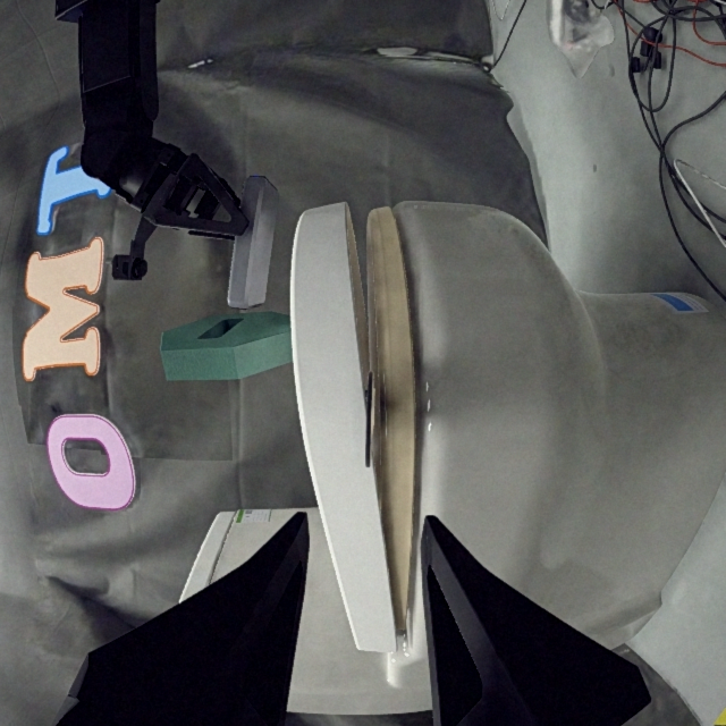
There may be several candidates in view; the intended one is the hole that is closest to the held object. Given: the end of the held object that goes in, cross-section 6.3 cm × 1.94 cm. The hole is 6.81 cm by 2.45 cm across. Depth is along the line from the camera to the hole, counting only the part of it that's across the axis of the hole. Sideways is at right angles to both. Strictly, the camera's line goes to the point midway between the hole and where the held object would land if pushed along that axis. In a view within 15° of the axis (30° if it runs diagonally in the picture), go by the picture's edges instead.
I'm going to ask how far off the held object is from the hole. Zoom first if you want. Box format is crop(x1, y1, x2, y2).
crop(110, 160, 340, 390)
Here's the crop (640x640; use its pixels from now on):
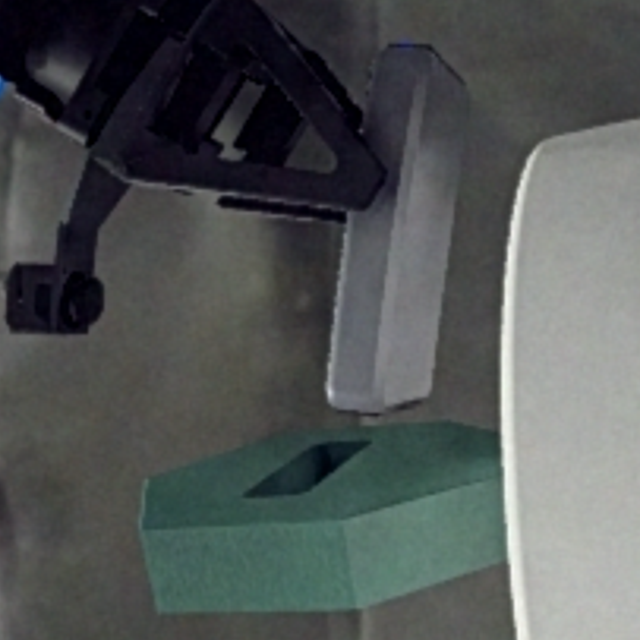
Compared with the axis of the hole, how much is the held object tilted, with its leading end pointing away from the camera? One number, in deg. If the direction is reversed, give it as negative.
-4
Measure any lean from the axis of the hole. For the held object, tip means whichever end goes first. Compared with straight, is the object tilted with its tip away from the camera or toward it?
It's tilted with its tip toward the camera.
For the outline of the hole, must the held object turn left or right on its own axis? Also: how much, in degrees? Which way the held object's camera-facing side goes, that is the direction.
1° left
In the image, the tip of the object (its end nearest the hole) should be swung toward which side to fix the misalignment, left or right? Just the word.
right
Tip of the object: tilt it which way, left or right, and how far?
13° to the right
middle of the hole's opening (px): (310, 466)
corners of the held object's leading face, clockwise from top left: (332, 412), (383, 401), (422, 405), (377, 418)
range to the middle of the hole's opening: 35.5 cm
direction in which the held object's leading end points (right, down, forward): [-0.15, 0.97, 0.22]
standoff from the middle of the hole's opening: 16.4 mm
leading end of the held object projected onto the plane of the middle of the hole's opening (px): (386, 455)
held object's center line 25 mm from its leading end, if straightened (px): (372, 335)
